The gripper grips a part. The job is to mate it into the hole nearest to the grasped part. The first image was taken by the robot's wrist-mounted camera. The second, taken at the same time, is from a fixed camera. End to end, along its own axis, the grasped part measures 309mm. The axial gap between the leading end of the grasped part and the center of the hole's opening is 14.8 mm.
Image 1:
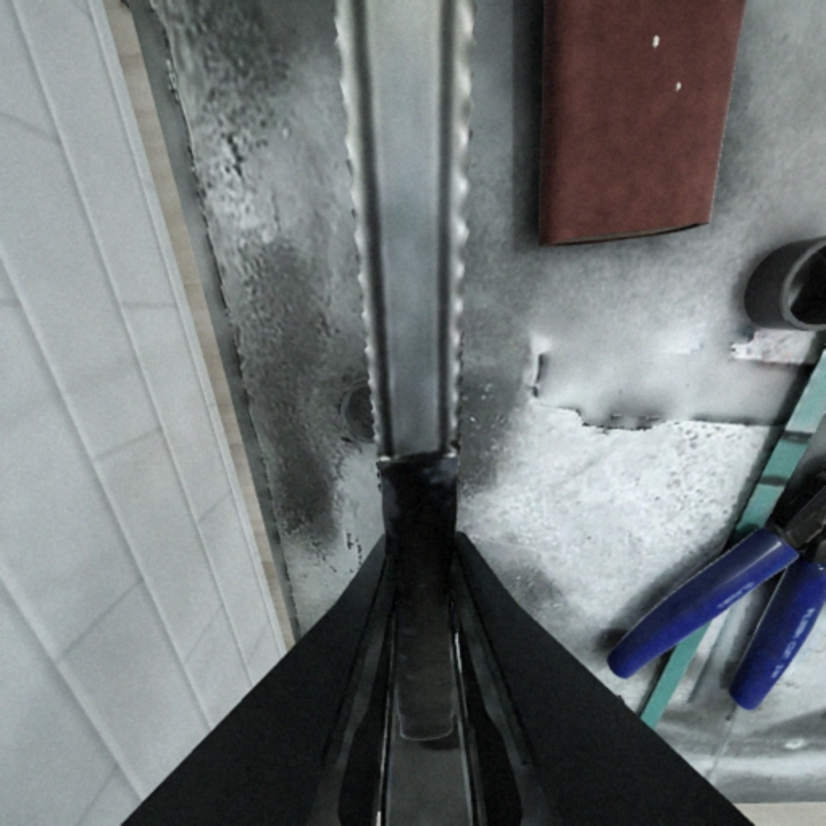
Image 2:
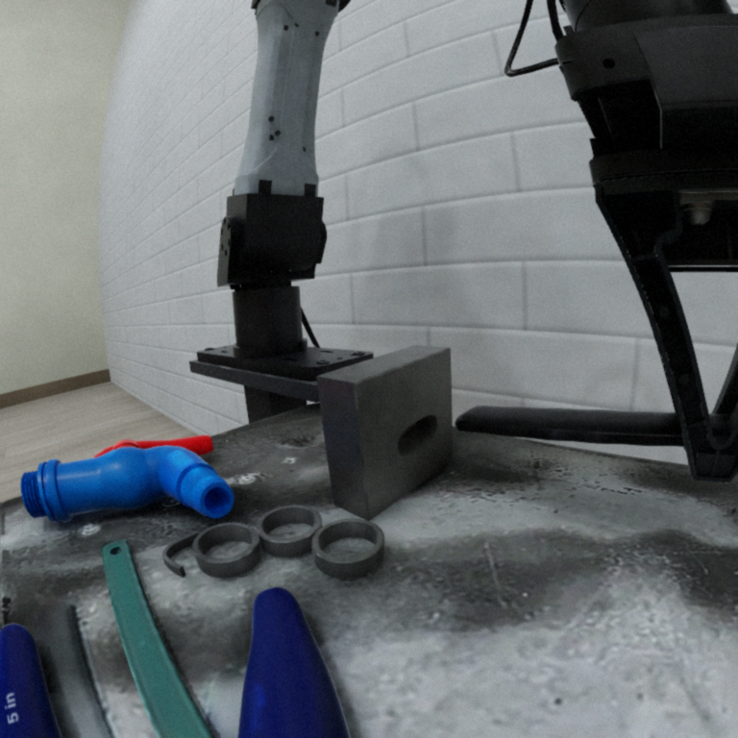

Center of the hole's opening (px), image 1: [445, 731]
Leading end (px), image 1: [426, 732]
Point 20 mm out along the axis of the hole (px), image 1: [446, 701]
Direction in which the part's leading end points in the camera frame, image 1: [0.03, 0.91, 0.41]
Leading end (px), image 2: [464, 417]
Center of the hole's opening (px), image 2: [418, 434]
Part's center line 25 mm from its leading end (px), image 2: [527, 421]
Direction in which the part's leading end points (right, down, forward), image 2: [-0.74, 0.00, 0.68]
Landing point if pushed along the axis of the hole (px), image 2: [431, 410]
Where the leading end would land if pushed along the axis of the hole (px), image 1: [426, 754]
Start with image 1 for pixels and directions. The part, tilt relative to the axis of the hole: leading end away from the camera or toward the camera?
Away
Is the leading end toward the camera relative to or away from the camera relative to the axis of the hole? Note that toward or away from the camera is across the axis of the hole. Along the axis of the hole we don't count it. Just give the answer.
Toward
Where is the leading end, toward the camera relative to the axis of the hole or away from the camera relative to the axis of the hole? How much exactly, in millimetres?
Toward, 7.9 mm
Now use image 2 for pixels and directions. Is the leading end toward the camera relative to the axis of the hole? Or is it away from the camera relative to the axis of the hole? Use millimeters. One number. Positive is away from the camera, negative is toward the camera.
+5.0
